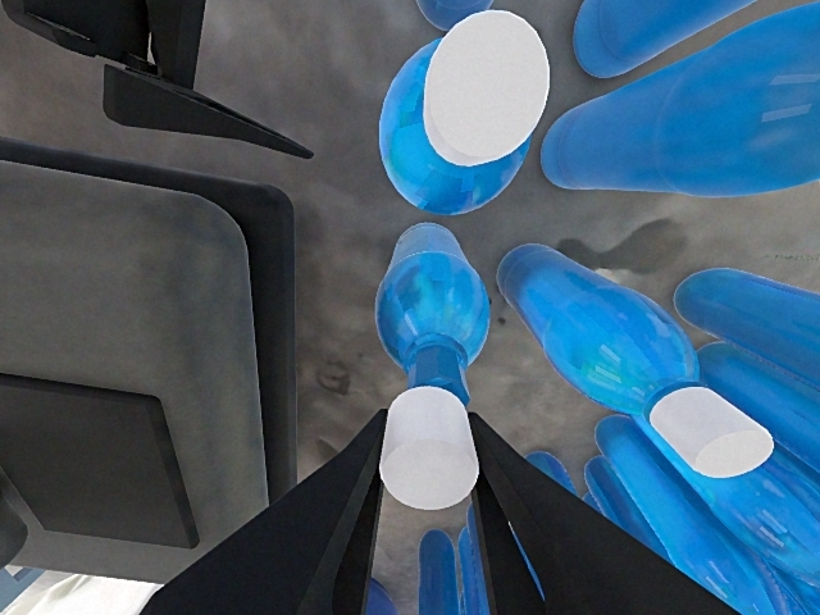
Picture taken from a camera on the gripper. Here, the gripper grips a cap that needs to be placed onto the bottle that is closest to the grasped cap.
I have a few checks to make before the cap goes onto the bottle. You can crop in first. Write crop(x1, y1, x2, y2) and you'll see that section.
crop(330, 340, 510, 520)
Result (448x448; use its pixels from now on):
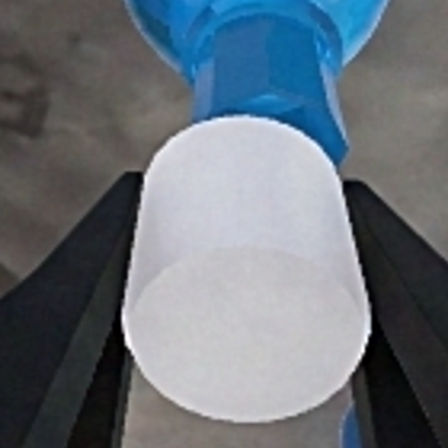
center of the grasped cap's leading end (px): (241, 200)
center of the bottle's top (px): (269, 149)
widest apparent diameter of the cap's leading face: 200 px
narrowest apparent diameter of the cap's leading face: 162 px
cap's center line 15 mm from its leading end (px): (243, 279)
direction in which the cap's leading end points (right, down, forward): [0.04, -0.32, 0.95]
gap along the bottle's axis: 8 mm
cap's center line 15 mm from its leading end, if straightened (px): (243, 287)
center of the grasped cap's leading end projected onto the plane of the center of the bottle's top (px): (240, 164)
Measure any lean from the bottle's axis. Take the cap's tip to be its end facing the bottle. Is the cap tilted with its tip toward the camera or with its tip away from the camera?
It's tilted 6° with its tip away from the camera.
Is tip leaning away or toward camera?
away
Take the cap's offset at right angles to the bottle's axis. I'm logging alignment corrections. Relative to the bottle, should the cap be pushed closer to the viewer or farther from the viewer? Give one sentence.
It should be pushed closer to the viewer.
